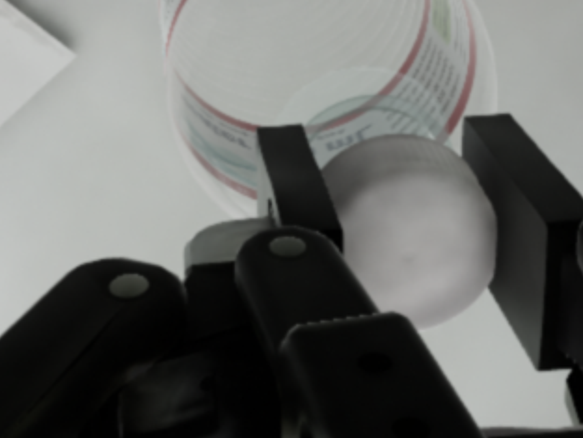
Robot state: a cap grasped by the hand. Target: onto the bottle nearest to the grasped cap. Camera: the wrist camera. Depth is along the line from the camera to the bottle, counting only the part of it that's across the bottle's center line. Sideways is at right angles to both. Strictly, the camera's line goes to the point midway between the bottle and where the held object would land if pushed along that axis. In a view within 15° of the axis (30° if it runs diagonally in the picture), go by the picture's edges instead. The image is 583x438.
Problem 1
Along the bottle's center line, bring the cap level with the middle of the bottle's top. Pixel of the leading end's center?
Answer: [373, 177]
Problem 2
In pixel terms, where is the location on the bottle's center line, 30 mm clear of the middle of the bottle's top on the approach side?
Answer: [418, 284]
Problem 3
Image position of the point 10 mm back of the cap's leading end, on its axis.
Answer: [407, 251]
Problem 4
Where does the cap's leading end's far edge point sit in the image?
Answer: [424, 289]
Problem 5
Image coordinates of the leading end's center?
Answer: [391, 218]
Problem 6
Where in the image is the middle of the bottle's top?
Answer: [370, 178]
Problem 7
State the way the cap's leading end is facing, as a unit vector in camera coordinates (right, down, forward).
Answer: [-0.06, -0.34, 0.94]
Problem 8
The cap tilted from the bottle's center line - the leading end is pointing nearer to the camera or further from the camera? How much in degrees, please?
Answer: 2.9° further
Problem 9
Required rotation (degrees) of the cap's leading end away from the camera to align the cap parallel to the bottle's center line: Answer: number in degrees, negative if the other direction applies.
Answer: -2.9
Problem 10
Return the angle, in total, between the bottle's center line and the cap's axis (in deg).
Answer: 2.9
